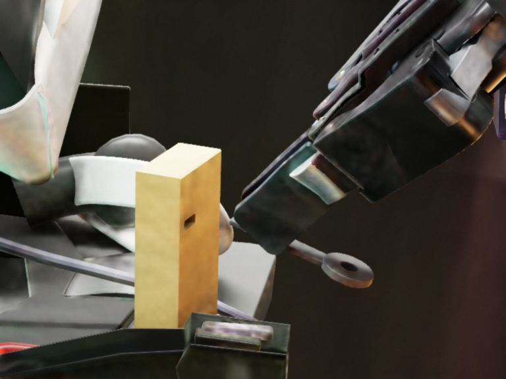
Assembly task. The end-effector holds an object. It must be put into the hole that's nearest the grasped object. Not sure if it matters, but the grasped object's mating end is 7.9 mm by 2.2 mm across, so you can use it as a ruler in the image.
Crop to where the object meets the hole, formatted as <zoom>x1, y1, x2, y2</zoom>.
<zoom>150, 100, 330, 280</zoom>
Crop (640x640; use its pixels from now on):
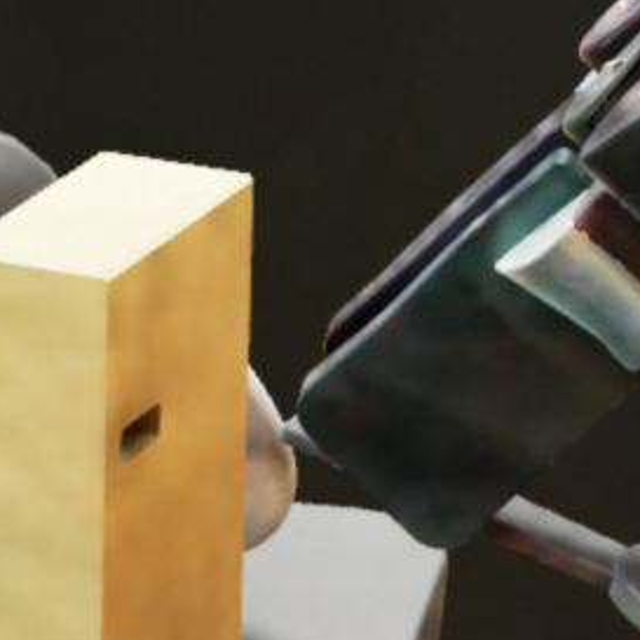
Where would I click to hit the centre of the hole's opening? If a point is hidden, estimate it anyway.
(140, 434)
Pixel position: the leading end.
(293, 420)
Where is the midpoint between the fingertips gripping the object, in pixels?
(389, 442)
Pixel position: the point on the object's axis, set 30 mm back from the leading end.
(573, 548)
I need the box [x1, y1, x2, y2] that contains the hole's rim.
[120, 404, 160, 464]
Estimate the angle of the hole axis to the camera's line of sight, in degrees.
68°
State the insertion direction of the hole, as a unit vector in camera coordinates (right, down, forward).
[-0.93, -0.15, 0.34]
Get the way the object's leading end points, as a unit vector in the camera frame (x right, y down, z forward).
[-0.89, -0.40, 0.22]
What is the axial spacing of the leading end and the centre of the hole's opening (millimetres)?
15.6 mm
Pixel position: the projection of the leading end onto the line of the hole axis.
(288, 460)
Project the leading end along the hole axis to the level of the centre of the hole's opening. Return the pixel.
(146, 394)
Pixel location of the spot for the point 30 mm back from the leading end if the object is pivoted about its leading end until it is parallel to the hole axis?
(586, 470)
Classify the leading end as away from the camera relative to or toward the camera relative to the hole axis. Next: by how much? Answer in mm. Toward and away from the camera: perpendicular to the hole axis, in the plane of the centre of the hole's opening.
Toward, 0.4 mm
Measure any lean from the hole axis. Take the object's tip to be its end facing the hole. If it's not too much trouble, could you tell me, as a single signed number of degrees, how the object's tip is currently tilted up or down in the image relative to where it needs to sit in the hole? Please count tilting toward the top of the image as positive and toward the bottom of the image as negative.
+15°
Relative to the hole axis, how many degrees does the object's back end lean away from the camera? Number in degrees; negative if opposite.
8
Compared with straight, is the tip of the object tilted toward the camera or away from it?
The tip is tilted 8° toward the camera.
